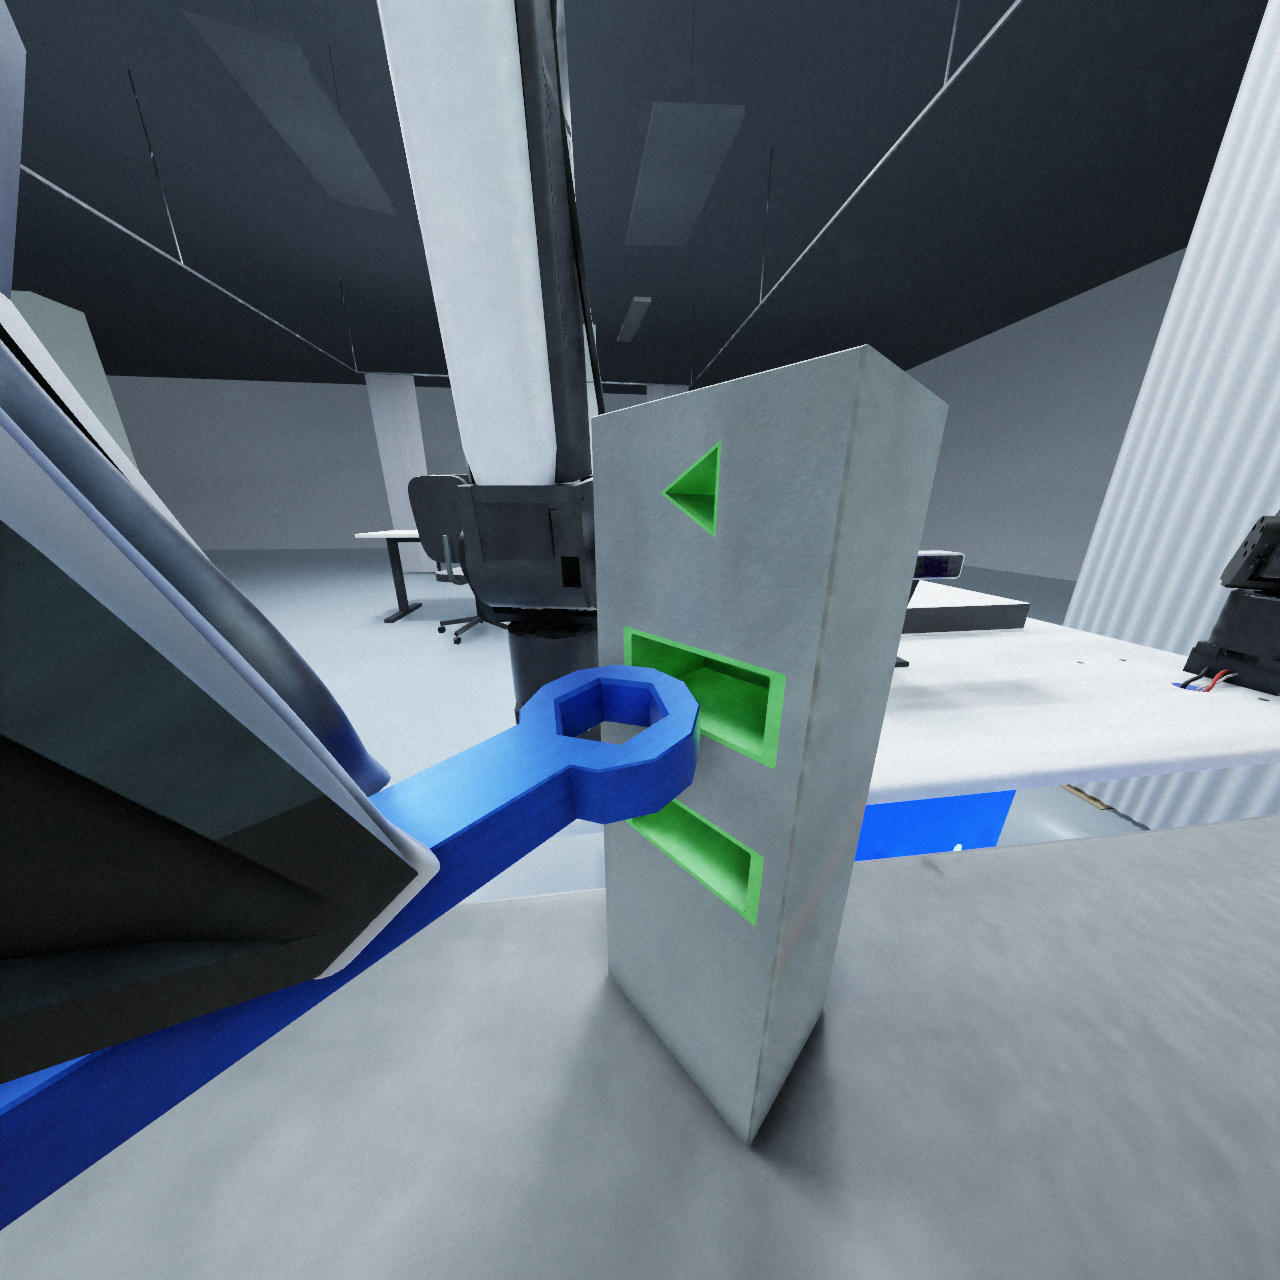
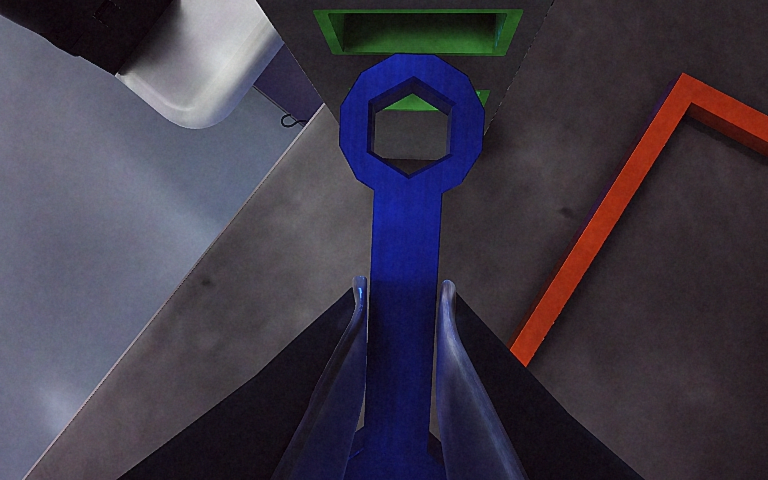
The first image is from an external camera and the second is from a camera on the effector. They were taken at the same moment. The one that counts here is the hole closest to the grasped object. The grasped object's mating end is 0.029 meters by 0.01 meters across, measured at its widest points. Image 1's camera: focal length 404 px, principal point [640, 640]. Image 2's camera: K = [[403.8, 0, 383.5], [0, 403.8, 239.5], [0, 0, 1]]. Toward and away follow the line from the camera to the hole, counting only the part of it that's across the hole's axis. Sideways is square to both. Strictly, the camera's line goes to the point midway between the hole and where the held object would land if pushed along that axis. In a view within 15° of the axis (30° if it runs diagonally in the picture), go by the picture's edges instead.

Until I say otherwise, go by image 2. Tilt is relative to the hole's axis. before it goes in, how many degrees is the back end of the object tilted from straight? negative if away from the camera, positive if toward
-7°
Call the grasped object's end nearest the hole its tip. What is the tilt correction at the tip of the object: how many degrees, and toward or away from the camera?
7° away from the camera
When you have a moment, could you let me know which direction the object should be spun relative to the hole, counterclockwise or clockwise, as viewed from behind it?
Counterclockwise
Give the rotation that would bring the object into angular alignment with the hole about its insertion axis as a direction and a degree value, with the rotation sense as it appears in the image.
anticlockwise 3 deg
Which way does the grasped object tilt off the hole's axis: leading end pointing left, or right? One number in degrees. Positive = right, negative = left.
0
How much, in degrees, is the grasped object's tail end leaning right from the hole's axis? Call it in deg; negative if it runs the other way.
0
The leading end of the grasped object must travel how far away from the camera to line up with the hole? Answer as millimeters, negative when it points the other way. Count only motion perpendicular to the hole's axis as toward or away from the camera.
-0.2
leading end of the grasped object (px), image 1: [669, 697]
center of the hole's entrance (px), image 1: [688, 687]
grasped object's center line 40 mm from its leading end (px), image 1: [461, 819]
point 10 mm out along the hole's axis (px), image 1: [653, 703]
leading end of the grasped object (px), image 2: [414, 61]
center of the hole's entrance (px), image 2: [416, 34]
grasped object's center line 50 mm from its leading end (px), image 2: [402, 296]
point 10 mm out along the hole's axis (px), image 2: [413, 82]
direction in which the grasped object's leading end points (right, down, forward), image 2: [0.04, -1.00, -0.09]
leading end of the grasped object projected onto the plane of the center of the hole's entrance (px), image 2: [415, 35]
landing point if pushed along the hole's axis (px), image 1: [688, 688]
